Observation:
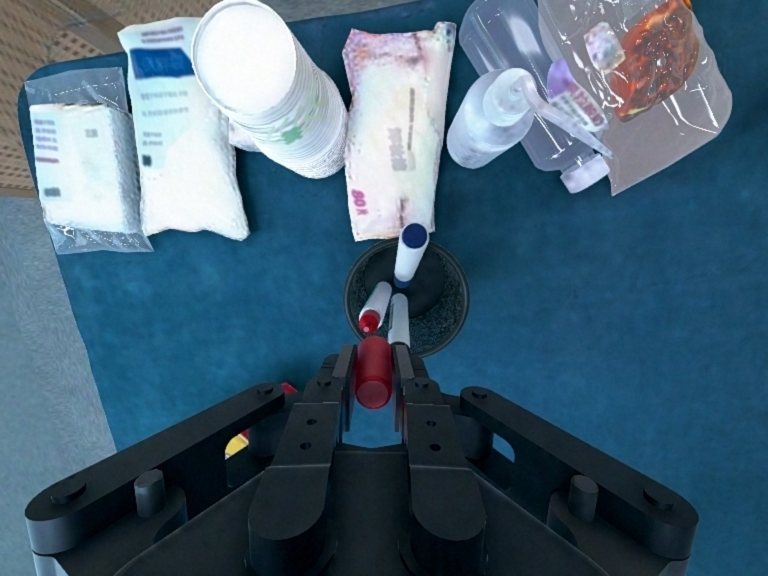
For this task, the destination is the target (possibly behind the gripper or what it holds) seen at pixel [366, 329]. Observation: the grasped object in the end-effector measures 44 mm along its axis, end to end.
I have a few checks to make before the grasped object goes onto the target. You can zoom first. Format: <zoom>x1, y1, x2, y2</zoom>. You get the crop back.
<zoom>320, 300, 420, 400</zoom>
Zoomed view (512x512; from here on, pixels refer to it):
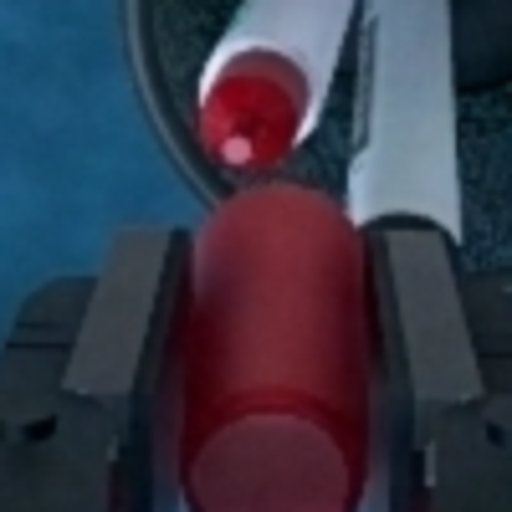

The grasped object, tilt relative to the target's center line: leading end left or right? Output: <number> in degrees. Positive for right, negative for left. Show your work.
Leading end at x=279, y=265
30 mm back along its center line: x=275, y=400
If it were straight, that would be at x=252, y=401
The difference has a component of 21.6 px right
At about 11.96 px/mm, that's 21.6 / 11.96 = 1.8 mm
Its tail end leans asin(1.8 / 30) = 3° that way, so its leading end points left
So: -3

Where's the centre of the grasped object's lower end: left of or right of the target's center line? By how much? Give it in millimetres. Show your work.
Leading end at x=279, y=265, target at x=237, y=150
Gap along the axis ≈ 28.9 mm
Pushed straight on, it lands at x=297, y=172
Its miss has a component of 63.6 px right
Scale that way ≈ 8.47 px/mm
Offset = 63.6 / 8.47 = 7.5 mm
So: right, 7.5 mm

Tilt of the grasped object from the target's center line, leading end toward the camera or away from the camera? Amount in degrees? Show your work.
If it were straight, the grasped object would be seen about 22° from end-on
It's seen about 22° from end-on
Its tail end leans 22 - 22 = 0°
So: 0°

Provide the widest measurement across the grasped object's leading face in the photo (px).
174 px

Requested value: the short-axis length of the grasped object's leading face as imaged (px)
163 px

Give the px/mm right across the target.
8.5

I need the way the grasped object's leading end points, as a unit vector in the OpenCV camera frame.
[-0.02, -0.18, 0.98]

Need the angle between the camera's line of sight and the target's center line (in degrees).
19°
